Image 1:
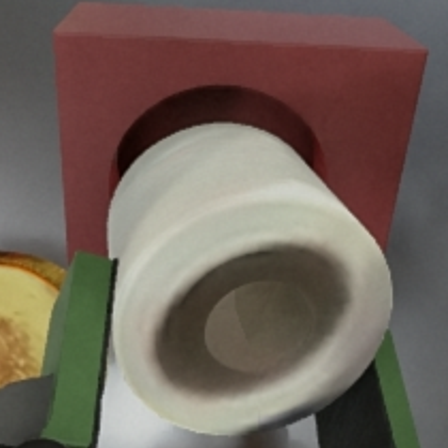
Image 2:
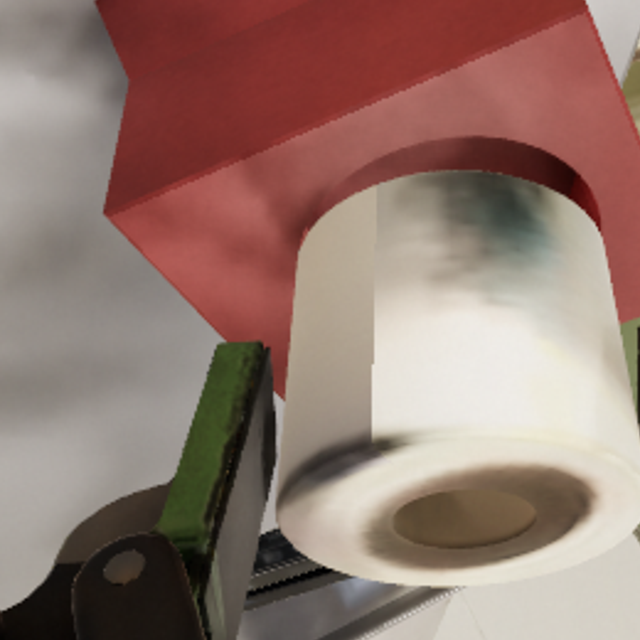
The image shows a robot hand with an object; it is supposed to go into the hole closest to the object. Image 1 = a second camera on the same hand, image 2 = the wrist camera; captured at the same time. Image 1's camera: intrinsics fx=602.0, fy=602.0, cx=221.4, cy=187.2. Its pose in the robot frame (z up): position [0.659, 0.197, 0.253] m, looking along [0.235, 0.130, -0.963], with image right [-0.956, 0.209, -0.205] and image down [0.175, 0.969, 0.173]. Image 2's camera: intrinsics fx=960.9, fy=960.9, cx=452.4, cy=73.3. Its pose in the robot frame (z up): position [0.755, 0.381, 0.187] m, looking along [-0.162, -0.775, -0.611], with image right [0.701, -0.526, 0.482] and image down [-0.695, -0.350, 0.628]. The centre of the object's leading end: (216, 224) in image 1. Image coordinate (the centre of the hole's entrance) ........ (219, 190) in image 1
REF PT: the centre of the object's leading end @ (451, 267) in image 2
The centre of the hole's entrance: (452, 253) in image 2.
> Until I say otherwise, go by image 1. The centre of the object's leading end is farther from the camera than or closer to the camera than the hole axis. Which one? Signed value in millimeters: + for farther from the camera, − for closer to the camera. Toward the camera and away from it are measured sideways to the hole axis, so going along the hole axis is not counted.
+5.8
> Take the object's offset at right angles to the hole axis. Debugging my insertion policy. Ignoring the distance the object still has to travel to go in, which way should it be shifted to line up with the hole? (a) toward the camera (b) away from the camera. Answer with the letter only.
a
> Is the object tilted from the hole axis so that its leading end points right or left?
Left
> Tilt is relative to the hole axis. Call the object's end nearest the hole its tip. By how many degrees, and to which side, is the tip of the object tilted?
8.7° to the left
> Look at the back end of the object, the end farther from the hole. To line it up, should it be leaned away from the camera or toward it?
Away
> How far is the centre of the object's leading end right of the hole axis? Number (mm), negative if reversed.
-1.7
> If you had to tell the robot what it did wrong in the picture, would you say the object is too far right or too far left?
I'd say it's too far left.
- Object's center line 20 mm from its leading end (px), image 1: (231, 261)
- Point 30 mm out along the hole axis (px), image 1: (224, 249)
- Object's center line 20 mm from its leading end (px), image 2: (456, 362)
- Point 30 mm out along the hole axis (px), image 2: (478, 380)
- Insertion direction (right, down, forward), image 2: [-0.15, -0.59, 0.79]
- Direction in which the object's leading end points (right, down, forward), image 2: [-0.04, -0.69, 0.73]
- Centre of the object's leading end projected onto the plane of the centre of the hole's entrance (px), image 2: (445, 233)
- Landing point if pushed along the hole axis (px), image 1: (214, 209)
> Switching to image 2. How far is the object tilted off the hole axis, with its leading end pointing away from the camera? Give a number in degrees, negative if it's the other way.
-6.0
